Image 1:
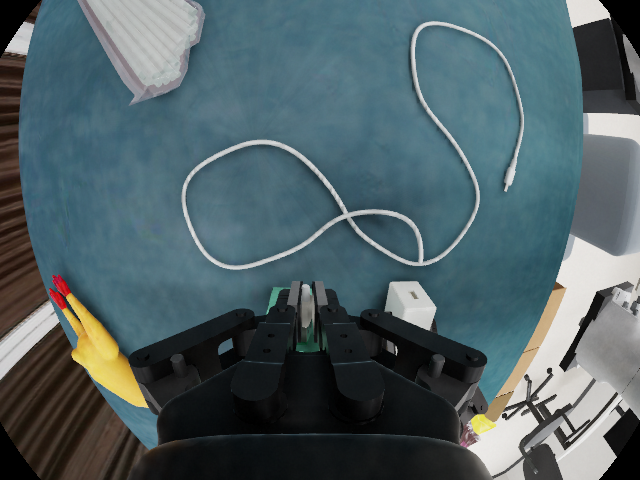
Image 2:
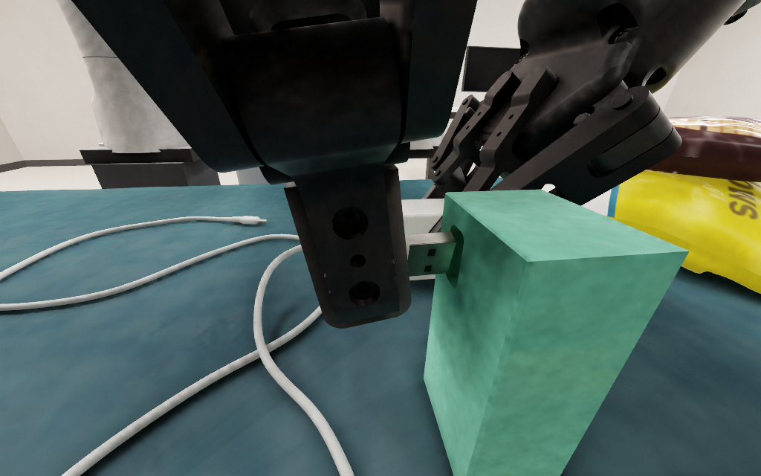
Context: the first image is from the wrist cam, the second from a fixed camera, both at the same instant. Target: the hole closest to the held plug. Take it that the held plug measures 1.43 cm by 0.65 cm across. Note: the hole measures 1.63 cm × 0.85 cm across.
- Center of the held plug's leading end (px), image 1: [306, 335]
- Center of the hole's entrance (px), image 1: [301, 336]
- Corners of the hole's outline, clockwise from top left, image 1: [295, 328], [308, 328], [308, 345], [294, 344]
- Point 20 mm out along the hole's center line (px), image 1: [301, 311]
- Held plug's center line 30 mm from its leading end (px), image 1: [305, 296]
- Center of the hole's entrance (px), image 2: [453, 256]
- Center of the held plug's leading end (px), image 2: [448, 252]
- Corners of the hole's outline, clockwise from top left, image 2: [451, 221], [465, 235], [455, 292], [444, 274]
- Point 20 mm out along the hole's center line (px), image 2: [377, 261]
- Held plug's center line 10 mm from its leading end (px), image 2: [412, 255]
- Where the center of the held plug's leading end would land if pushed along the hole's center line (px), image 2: [449, 252]
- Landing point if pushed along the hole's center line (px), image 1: [306, 336]

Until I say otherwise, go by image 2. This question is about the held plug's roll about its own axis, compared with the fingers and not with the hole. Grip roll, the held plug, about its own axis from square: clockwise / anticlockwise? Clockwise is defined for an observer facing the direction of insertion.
Clockwise

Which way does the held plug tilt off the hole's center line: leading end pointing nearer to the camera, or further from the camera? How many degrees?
Further, 1°

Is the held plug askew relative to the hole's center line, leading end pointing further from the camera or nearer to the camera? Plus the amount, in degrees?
Further, 1°

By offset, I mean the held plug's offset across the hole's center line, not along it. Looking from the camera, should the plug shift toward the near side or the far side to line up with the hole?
Near side

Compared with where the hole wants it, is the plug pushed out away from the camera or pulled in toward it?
Pushed out

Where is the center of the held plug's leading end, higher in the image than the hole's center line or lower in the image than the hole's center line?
Higher

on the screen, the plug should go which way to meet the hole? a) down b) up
a

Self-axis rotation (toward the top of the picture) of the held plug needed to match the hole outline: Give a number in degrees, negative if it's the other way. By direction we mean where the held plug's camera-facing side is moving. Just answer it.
15
